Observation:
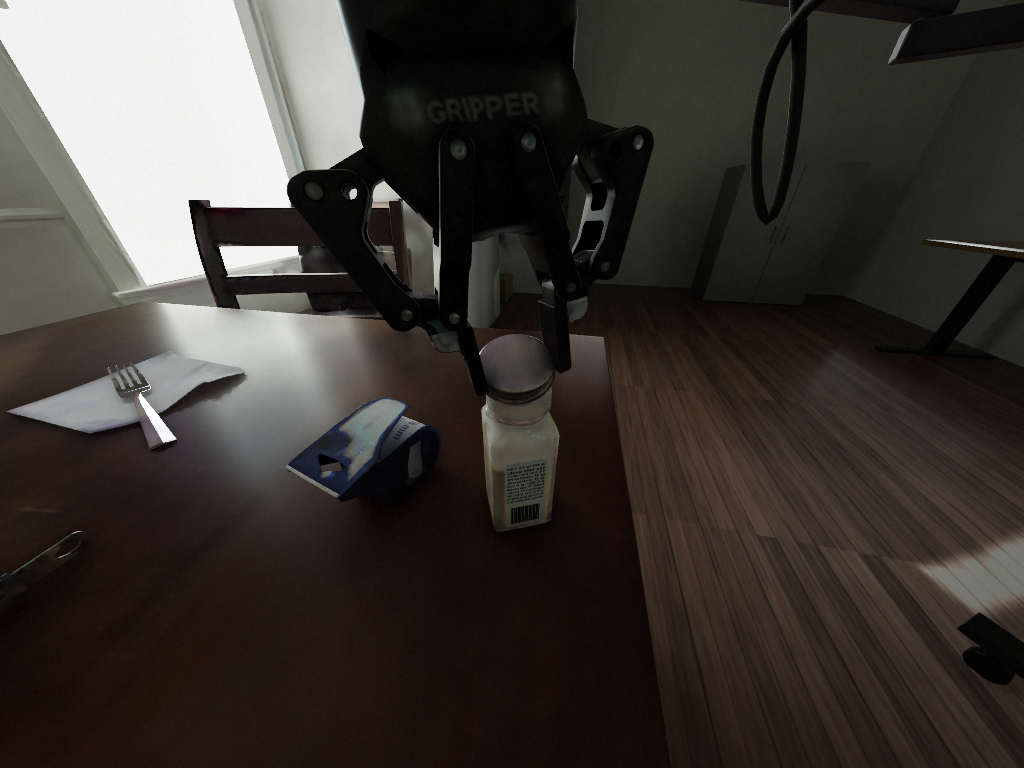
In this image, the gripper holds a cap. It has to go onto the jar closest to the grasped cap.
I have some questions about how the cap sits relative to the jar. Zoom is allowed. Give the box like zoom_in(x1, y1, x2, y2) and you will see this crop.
zoom_in(440, 330, 560, 450)
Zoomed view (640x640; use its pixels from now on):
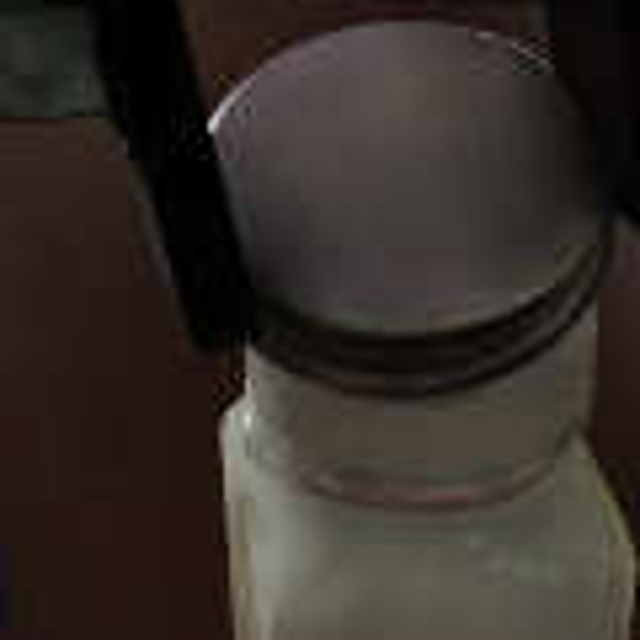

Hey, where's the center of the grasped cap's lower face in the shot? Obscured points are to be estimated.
(403, 228)

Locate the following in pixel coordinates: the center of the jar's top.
(421, 306)

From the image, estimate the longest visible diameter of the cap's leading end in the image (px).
416 px

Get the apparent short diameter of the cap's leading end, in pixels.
318 px

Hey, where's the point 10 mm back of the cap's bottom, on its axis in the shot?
(402, 166)

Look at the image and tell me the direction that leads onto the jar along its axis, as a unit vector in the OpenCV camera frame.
[0.00, 0.86, 0.52]

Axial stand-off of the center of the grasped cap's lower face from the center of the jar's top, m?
0.0092 m

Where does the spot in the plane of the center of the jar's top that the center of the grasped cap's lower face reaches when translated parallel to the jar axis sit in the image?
(403, 302)

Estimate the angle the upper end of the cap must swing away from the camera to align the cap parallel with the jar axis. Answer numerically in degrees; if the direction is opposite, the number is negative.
21

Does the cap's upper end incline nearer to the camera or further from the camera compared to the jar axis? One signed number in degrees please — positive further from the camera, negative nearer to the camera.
-21

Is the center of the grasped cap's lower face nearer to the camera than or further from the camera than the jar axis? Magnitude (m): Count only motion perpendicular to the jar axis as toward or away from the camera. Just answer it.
further, 0.0008 m

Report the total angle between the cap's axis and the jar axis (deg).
21°
